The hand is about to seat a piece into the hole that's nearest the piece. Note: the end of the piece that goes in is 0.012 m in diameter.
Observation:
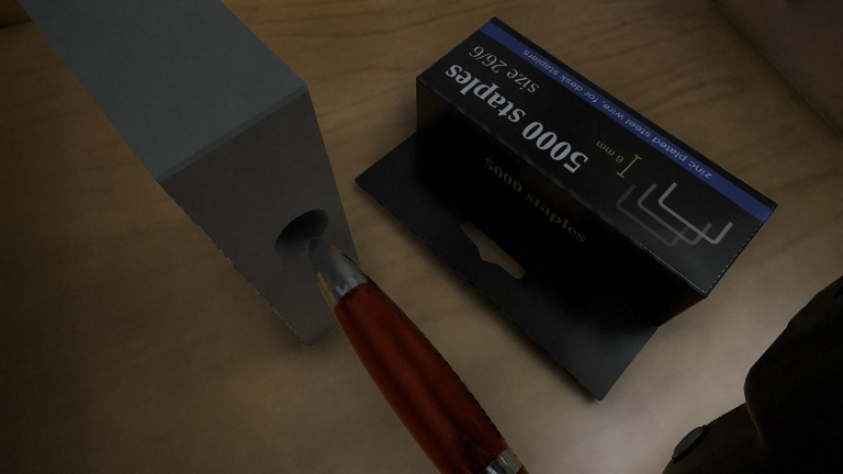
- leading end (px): (312, 242)
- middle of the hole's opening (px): (302, 233)
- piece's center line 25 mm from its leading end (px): (384, 338)
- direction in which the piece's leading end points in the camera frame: [-0.62, -0.72, 0.33]
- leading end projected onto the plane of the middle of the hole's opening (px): (304, 233)
